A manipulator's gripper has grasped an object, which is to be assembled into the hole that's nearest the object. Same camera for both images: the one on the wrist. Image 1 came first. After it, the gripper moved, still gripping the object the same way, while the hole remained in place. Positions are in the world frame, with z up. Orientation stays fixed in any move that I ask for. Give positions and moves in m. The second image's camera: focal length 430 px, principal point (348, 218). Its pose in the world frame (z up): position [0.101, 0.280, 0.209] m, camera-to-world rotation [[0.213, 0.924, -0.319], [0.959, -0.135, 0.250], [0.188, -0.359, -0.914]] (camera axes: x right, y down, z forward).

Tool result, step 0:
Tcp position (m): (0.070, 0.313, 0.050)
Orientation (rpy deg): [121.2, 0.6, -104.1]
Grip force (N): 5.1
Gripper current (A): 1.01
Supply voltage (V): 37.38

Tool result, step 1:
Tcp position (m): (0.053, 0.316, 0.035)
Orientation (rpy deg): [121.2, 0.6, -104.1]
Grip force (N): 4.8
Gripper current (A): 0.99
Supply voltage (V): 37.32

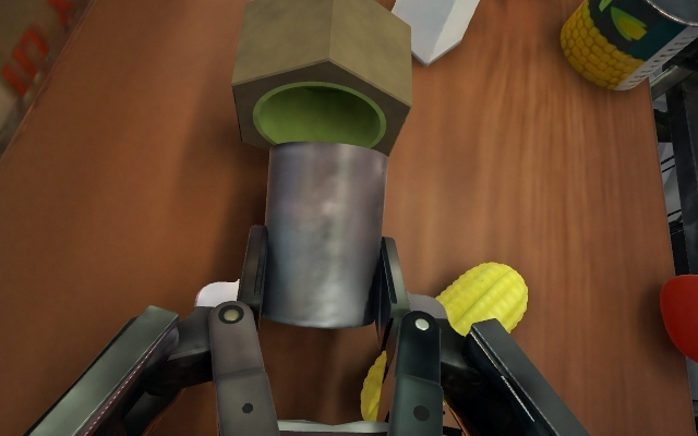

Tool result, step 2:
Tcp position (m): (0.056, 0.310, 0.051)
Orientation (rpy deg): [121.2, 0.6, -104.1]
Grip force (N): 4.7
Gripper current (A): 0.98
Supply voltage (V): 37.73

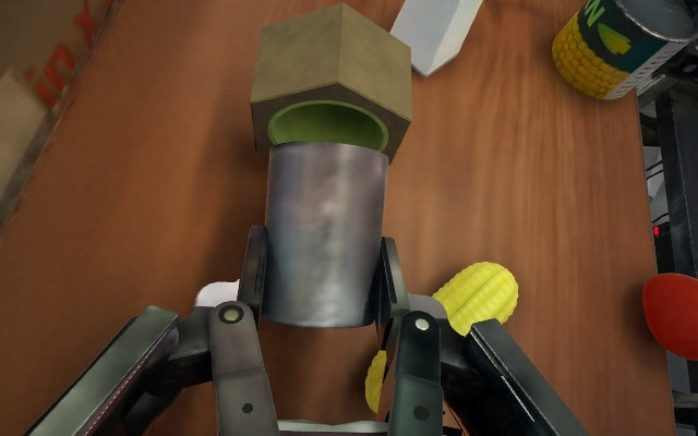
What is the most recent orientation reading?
[121.2, 0.6, -104.1]
